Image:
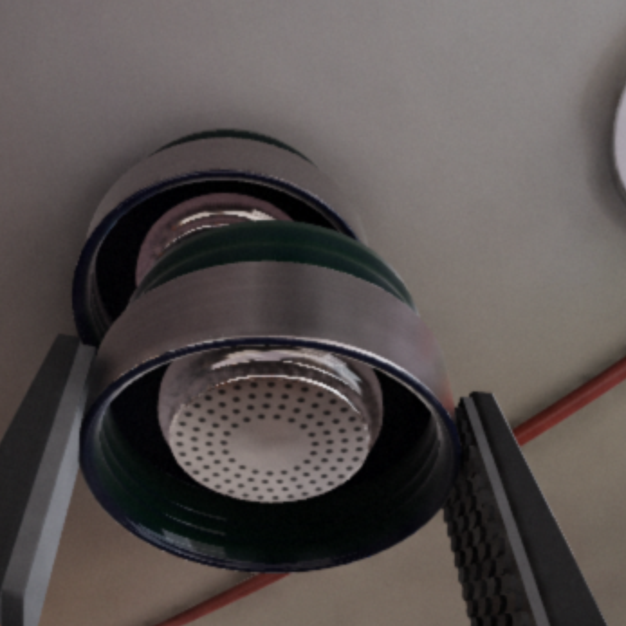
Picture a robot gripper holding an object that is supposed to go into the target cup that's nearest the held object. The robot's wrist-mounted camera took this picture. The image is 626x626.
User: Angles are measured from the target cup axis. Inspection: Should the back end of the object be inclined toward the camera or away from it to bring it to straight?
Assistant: The back end should be inclined 11° toward the camera.

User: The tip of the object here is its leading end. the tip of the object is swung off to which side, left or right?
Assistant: right

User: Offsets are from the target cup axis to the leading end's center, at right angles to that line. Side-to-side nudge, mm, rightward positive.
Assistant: -10.3 mm

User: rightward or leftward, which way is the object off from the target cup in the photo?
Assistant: rightward

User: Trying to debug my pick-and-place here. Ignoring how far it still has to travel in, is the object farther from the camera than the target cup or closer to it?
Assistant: Closer

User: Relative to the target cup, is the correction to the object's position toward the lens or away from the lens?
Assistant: Away from the lens

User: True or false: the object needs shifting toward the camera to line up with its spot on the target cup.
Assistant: False
